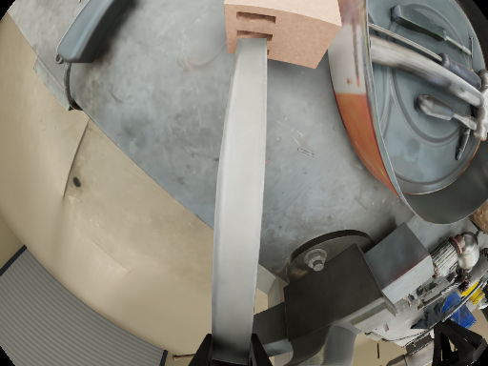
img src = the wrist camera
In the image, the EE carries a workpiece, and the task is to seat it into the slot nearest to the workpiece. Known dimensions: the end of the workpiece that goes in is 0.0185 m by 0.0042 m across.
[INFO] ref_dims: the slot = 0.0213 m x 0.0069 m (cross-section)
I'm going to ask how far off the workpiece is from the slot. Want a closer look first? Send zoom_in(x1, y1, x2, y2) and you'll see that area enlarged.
zoom_in(170, 0, 310, 140)
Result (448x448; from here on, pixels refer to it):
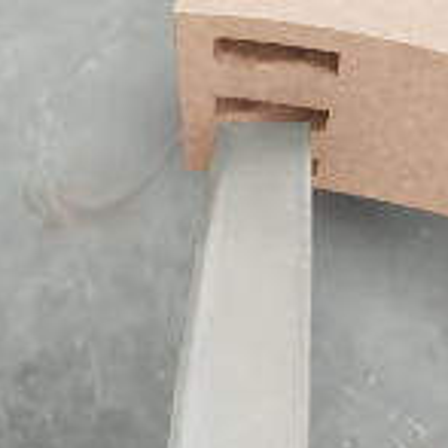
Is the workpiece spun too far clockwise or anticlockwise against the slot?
anticlockwise
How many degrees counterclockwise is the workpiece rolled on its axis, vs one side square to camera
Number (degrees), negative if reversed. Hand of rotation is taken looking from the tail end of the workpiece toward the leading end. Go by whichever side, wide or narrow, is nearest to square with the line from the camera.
10
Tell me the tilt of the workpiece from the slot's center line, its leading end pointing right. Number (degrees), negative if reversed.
-4
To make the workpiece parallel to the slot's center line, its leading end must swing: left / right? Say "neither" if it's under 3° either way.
right
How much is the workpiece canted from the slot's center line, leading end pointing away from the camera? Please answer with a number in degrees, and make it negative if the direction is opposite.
-1
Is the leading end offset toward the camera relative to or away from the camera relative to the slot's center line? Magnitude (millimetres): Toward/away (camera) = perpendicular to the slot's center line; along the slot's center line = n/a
toward, 2.7 mm
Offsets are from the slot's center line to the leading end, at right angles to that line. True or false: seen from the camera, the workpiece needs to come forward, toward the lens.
False
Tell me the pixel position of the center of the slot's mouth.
x=270, y=113
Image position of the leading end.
x=264, y=128
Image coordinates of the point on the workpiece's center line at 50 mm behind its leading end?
x=244, y=376
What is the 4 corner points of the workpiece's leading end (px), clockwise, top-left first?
x=217, y=123, x=310, y=121, x=311, y=134, x=220, y=136
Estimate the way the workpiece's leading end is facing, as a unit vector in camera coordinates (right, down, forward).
[0.08, -1.00, 0.01]
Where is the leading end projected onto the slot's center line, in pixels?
x=266, y=138
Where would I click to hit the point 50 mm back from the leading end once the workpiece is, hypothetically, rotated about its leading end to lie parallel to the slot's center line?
x=219, y=372
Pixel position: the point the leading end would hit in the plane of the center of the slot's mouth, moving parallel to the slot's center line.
x=269, y=104
